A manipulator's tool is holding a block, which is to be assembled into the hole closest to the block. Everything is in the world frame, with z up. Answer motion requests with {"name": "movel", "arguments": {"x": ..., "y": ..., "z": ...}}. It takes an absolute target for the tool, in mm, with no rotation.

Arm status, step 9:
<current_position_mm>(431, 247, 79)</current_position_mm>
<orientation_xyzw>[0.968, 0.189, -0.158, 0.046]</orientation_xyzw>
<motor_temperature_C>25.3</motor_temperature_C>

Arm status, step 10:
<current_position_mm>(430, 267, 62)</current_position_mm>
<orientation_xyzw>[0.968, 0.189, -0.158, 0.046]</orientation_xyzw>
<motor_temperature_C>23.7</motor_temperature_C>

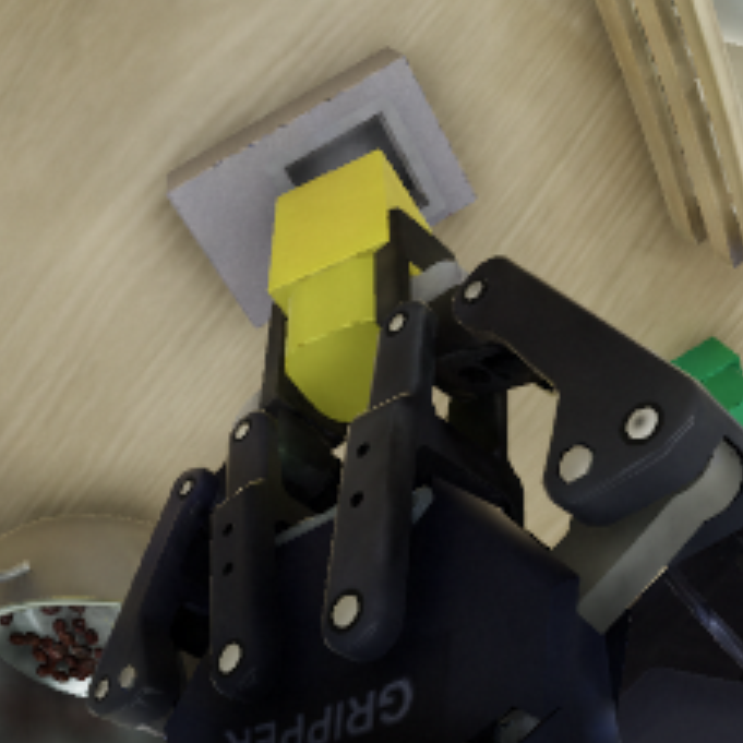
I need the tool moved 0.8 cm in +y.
{"name": "movel", "arguments": {"x": 430, "y": 275, "z": 62}}
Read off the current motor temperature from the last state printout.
23.7 C
